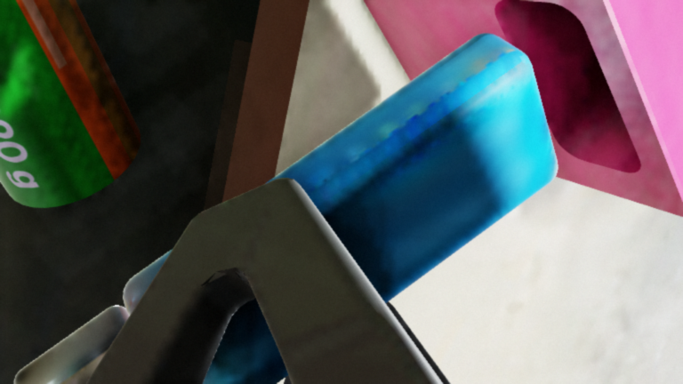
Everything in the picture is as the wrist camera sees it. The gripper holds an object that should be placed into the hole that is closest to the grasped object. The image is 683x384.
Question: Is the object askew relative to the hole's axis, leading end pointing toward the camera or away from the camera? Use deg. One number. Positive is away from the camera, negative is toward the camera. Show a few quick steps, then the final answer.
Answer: If it were straight, the object would be seen about 63° from end-on
It's seen about 70° from end-on
Its rear end leans 70 - 63 = 7° away from the camera, so its leading end points toward the camera
=> -7

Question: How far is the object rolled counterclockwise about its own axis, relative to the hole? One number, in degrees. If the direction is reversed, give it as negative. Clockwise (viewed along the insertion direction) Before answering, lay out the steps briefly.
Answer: Across its leading end, its midline runs from (506, 85) to (553, 118)
Matched to the hole, that would run from (509, 92) to (550, 111)
So it's rolled about 13° clockwise
=> -13

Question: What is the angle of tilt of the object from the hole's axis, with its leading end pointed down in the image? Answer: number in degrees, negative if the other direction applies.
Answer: 9

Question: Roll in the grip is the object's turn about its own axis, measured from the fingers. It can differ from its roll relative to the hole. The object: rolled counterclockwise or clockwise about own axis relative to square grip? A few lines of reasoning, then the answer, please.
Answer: Across its leading end, its midline runs from (506, 85) to (553, 118)
Square in the fingers, that would run from (507, 87) to (552, 116)
So it's rolled about 4° clockwise
=> clockwise

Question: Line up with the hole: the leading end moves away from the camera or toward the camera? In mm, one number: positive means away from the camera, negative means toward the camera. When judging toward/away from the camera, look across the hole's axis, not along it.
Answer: -0.1

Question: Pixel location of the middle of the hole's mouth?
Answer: (567, 89)

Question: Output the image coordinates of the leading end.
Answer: (529, 101)

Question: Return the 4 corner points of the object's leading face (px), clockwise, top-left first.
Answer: (487, 21), (535, 51), (567, 175), (523, 141)

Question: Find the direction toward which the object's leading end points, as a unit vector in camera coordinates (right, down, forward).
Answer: [0.81, -0.58, 0.10]

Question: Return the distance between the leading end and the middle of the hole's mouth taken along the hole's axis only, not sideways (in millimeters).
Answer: 5.4 mm

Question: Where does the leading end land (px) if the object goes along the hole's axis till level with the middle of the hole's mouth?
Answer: (554, 76)

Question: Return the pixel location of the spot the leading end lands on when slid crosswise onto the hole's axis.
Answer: (543, 114)
